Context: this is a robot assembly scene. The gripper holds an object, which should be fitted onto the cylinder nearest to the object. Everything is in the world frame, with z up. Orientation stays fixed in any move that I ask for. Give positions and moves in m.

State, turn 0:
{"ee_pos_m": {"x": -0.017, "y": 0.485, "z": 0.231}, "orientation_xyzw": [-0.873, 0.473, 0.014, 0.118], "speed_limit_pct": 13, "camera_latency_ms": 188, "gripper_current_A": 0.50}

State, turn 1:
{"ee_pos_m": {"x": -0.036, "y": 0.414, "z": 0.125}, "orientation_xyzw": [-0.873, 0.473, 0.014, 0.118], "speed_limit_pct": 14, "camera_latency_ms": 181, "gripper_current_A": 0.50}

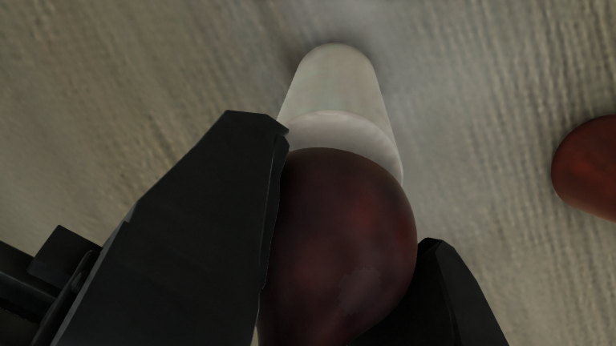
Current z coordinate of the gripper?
0.125
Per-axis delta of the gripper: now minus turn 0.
{"x": -0.019, "y": -0.071, "z": -0.106}
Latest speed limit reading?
14%
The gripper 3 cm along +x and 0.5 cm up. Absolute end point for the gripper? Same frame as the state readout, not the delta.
{"x": -0.006, "y": 0.414, "z": 0.130}
